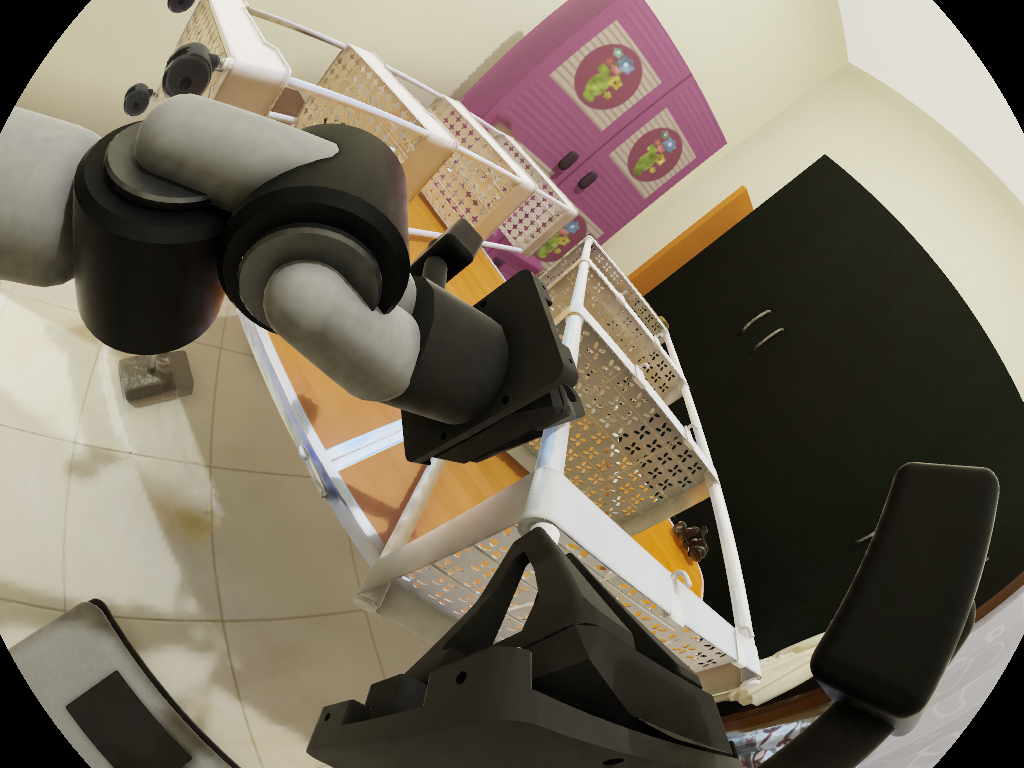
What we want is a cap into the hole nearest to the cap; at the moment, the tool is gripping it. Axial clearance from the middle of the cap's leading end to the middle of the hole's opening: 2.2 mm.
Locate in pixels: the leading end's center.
(545, 531)
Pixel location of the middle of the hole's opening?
(537, 531)
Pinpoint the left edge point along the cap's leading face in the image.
(530, 527)
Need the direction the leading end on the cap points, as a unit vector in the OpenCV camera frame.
[0.26, -0.48, 0.84]
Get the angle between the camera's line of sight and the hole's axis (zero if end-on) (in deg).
52
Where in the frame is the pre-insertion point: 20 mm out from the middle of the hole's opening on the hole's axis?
(529, 568)
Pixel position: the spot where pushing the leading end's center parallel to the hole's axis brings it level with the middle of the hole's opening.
(546, 527)
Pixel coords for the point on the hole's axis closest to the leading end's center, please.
(536, 535)
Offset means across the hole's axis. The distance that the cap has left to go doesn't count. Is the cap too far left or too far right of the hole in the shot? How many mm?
Right, 3 mm
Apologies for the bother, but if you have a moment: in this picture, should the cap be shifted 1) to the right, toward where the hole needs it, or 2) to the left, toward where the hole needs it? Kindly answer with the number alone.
2
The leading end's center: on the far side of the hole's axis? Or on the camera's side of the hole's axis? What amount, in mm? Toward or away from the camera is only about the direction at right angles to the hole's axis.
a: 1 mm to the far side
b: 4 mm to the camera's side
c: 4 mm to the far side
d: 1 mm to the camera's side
b
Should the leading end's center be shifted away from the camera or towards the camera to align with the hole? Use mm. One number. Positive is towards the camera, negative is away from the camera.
-4
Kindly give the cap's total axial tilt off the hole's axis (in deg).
3
